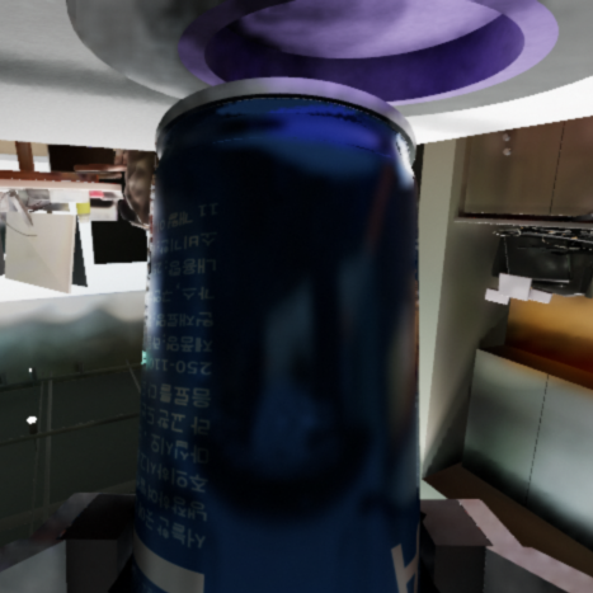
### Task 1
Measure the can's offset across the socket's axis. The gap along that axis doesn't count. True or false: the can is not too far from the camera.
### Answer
False
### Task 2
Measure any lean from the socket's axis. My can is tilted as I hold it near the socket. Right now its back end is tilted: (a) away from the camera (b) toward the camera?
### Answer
b
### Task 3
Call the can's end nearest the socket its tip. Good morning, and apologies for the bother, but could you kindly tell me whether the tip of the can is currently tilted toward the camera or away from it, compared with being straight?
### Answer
Away
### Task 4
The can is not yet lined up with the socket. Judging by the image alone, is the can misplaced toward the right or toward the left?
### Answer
Toward the left
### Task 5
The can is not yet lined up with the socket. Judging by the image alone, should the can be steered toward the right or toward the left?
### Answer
Toward the right
